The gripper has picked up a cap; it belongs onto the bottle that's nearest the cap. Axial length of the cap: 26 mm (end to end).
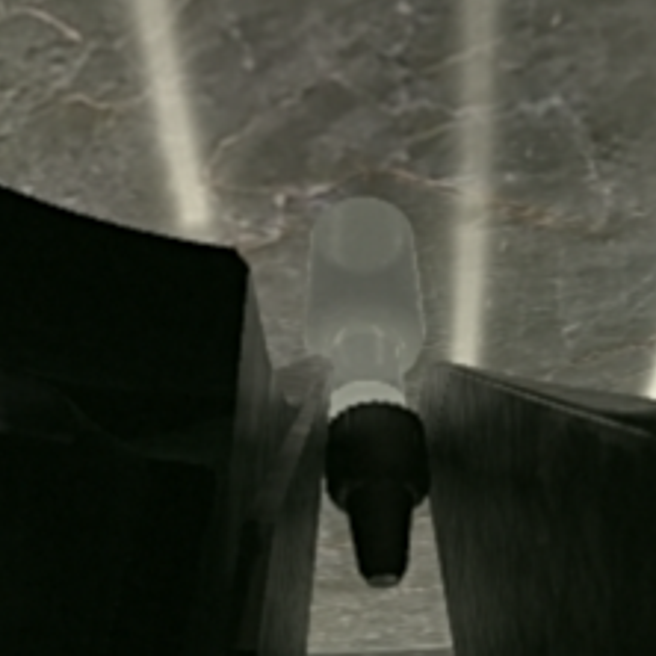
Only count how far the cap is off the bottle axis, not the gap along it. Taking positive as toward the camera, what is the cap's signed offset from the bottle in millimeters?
-4.4 mm
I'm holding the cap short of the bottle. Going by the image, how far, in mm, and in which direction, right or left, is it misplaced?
1.3 mm, right
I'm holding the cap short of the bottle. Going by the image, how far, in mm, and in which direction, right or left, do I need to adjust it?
1.3 mm, left
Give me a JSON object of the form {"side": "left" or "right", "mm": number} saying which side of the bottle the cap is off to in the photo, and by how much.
{"side": "right", "mm": 1.3}
